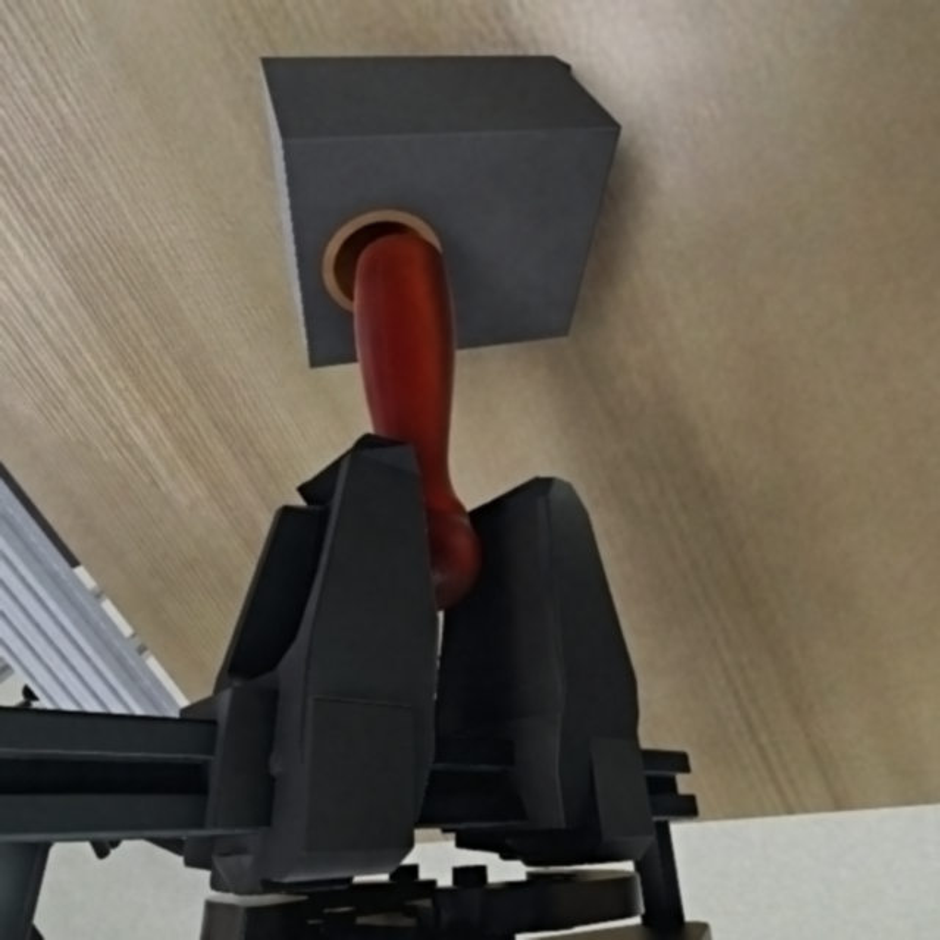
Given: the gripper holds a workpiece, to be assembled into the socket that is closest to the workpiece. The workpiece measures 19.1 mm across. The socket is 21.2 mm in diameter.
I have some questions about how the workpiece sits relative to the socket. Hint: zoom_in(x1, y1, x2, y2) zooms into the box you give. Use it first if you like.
zoom_in(280, 80, 670, 470)
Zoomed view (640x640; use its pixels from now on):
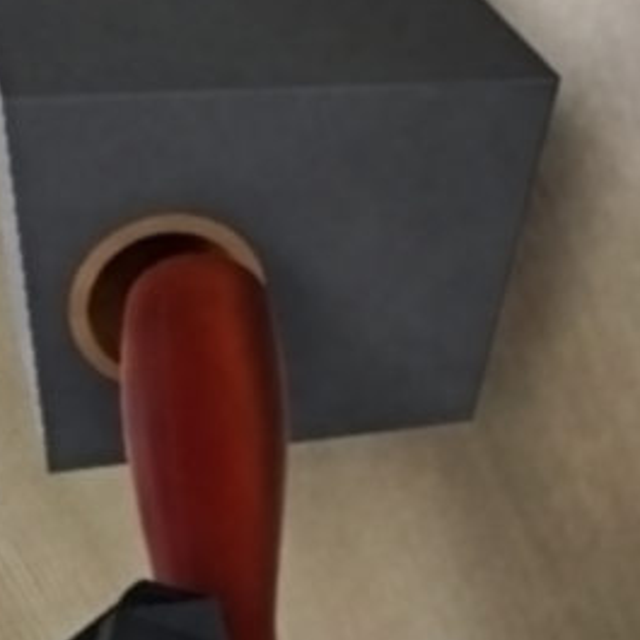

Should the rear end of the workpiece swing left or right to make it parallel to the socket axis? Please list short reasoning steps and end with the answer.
Leading end at (199, 309)
30 mm back along its center line: (211, 500)
If it were straight, that would be at (263, 469)
The difference has a component of 59.8 px left
At about 9.31 px/mm, that's 59.8 / 9.31 = 6.4 mm
Its rear end leans asin(6.4 / 30) = 12° that way, so its leading end points right
Answer: right

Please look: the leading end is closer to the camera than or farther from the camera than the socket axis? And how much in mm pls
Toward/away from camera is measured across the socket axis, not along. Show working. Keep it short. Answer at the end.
Leading end at (199, 309), socket at (169, 308)
Gap along the axis ≈ 7.1 mm
Pushed straight in, it lands at (186, 277)
Its miss has a component of 22.6 px closer to the camera
Scale that way ≈ 6.8 px/mm
Offset = 22.6 / 6.8 = 3.3 mm
Answer: closer, 3.3 mm

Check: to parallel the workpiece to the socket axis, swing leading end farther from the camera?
yes

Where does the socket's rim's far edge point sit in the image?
(194, 370)

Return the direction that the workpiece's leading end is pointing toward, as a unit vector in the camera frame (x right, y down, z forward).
[-0.10, -0.85, 0.52]
